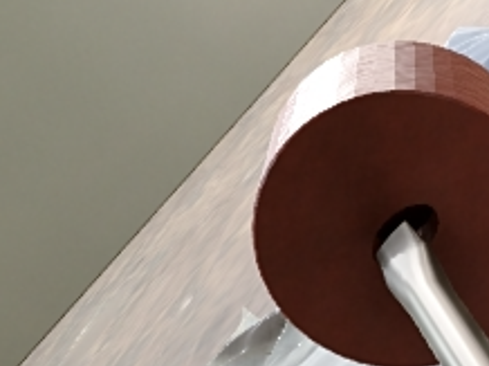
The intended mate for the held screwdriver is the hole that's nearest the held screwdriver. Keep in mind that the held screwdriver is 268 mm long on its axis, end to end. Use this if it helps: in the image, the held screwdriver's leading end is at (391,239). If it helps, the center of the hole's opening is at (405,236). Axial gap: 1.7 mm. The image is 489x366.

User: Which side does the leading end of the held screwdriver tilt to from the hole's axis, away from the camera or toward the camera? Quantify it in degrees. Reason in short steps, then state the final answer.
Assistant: Leading end at (391,239)
30 mm back along its center line: (433,304)
If it were straight, that would be at (390,311)
The difference has a component of 5.3 px toward the camera
At about 6.2 px/mm, that's 5.3 / 6.2 = 0.9 mm
Its tail end leans asin(0.9 / 30) = 2° that way, so its leading end points away from the camera
Final answer: 2° away
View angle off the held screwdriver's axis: 22°
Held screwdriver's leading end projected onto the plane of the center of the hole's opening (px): (391,235)
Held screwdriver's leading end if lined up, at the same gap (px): (405,239)
